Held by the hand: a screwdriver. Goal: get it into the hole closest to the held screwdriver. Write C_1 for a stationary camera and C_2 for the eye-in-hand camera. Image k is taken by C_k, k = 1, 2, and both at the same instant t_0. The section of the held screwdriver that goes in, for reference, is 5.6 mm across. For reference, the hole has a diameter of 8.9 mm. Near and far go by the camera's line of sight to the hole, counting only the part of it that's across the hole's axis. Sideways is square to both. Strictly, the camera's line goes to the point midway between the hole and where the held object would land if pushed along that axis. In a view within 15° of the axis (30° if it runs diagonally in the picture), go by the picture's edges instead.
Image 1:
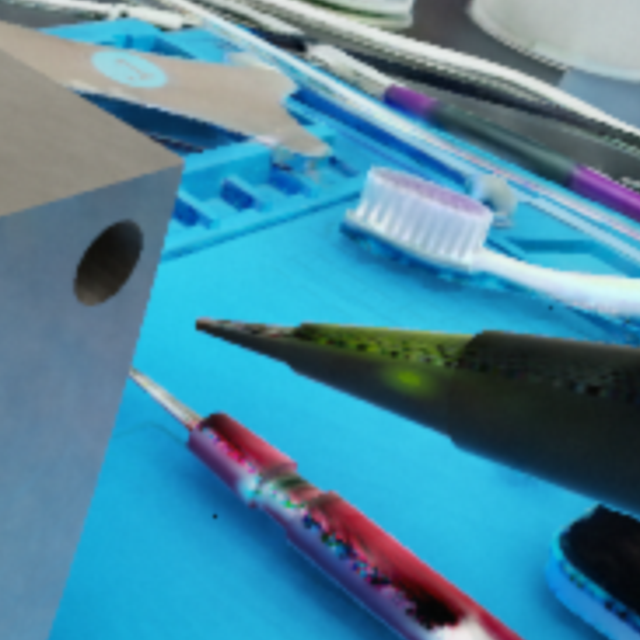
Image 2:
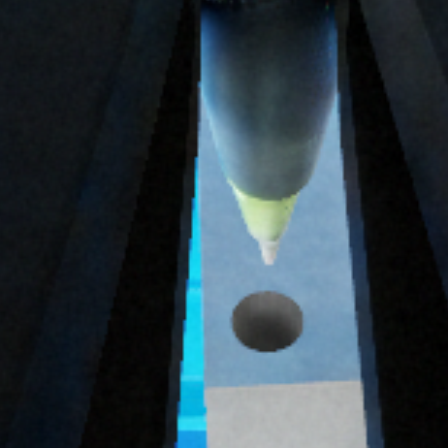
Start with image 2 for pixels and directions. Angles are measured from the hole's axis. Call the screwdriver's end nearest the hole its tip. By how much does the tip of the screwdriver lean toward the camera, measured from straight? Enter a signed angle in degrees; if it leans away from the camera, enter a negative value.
-20°
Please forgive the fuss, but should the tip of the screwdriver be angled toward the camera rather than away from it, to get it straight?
Yes
